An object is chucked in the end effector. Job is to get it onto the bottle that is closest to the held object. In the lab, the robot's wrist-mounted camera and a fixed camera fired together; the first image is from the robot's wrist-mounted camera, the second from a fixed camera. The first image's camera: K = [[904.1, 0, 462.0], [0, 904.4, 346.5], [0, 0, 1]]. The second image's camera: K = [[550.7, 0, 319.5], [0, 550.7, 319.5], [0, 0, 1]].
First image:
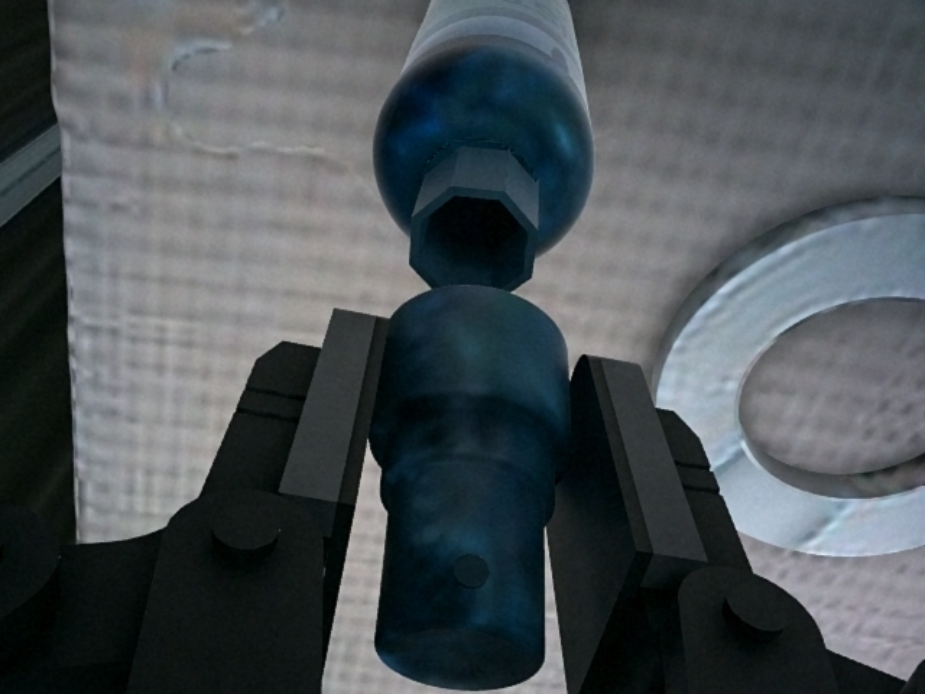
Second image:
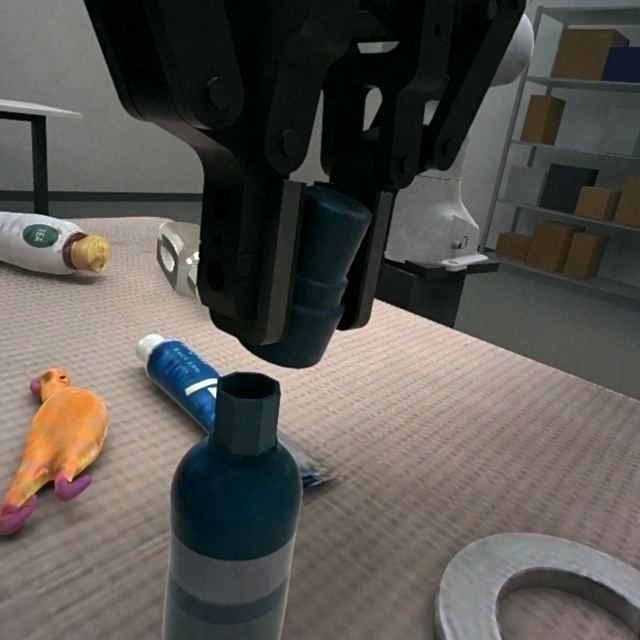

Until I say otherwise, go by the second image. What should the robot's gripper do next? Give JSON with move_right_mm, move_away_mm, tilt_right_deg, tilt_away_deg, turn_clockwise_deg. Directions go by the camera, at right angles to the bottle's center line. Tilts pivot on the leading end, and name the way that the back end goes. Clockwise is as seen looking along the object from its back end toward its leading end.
{"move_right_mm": -6.6, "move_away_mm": 3.1, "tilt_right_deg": -12, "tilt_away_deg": 9, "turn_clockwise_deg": 0}
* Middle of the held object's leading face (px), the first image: [475, 349]
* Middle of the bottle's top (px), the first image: [472, 249]
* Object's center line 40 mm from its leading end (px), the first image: [450, 640]
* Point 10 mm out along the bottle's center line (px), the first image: [467, 281]
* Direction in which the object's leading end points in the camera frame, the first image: [0.07, -0.73, 0.68]
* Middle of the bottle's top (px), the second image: [249, 385]
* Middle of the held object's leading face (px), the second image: [278, 342]
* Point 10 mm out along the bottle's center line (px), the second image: [252, 353]
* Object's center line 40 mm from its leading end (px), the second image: [331, 205]
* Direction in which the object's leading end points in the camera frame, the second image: [-0.35, 0.82, 0.45]
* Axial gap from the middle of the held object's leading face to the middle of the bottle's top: 15.2 mm
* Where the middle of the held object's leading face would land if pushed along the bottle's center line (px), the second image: [272, 393]
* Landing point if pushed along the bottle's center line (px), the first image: [481, 293]
